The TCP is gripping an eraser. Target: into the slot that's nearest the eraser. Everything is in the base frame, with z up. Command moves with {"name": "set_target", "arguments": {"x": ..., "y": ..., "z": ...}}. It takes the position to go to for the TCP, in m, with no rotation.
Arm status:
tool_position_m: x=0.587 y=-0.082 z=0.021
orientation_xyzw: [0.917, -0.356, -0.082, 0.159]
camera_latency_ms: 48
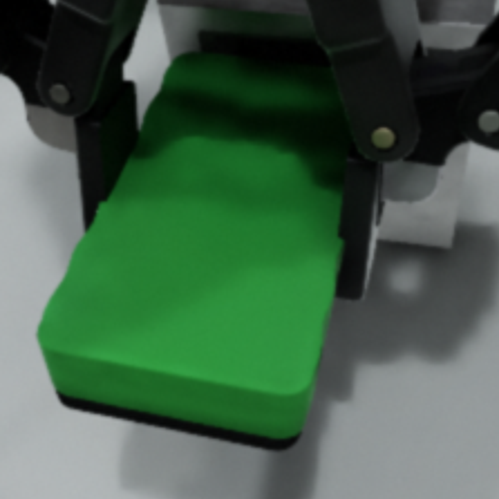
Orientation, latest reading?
[0.917, -0.356, -0.082, 0.159]
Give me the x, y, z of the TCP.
x=0.587 y=-0.082 z=0.021
